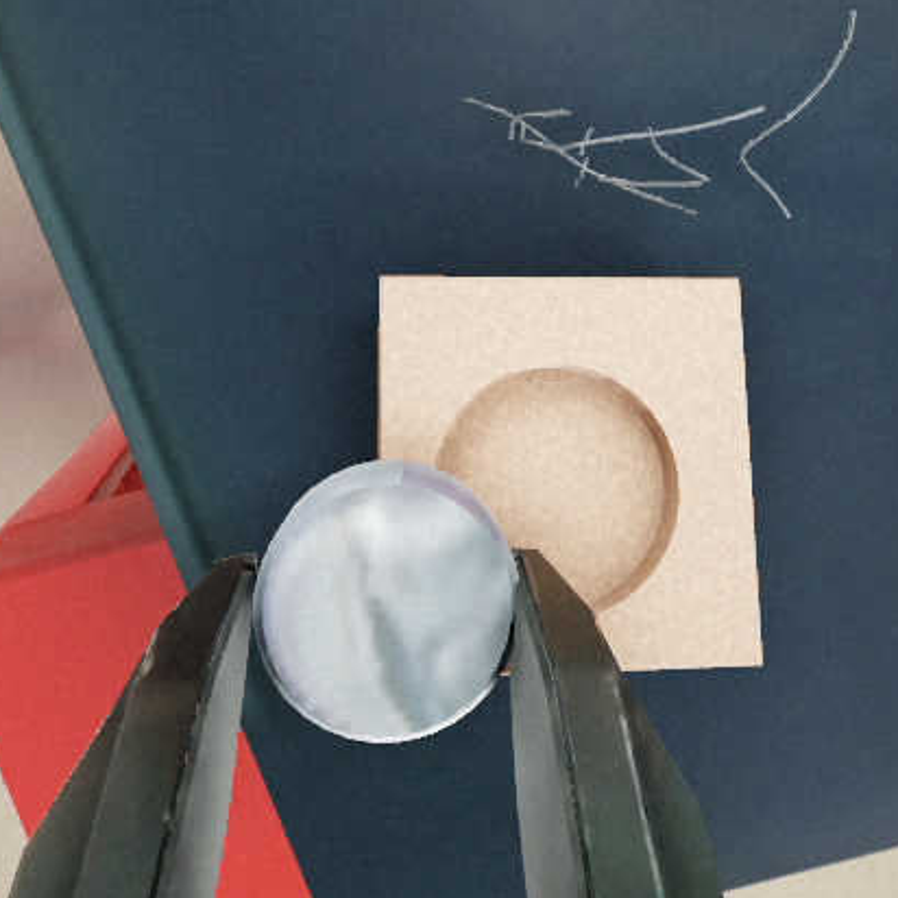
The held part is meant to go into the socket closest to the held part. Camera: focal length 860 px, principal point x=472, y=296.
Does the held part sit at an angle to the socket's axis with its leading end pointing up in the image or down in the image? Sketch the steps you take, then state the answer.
Leading end at x=389, y=581
10 mm back along its center line: x=389, y=601
If it were straight, that would be at x=390, y=593
The difference has a component of 8.6 px down in the image
At about 7.5 px/mm, that's 8.6 / 7.5 = 1.1 mm
Its rear end leans asin(1.1 / 10) = 6° that way, so its leading end points up in the image
Answer: up
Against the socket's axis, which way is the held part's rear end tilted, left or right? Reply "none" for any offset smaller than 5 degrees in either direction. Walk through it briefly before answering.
Leading end at x=389, y=581
10 mm back along its center line: x=389, y=601
If it were straight, that would be at x=390, y=593
The difference has a component of 0.9 px left
At about 7.22 px/mm, that's 0.9 / 7.22 = 0.1 mm
Its rear end leans asin(0.1 / 10) = 1° that way, so its leading end points right
Answer: none
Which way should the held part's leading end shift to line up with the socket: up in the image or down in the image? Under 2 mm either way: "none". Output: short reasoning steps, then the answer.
Leading end at x=389, y=581, socket at x=557, y=489
Gap along the axis ≈ 3.9 mm
Pushed straight in, it lands at x=389, y=576
Its miss has a component of 85.7 px down in the image
Scale that way ≈ 6.53 px/mm
Offset = 85.7 / 6.53 = 13.1 mm
Answer: up
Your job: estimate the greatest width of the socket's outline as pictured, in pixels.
257 px
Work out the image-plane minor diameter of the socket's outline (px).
246 px
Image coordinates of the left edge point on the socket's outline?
x=432, y=490
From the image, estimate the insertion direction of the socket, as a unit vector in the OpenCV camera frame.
[-0.10, 0.16, 0.98]
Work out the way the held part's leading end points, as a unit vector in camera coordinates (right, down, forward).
[-0.09, 0.04, 1.00]
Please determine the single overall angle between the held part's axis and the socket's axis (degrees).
7 degrees
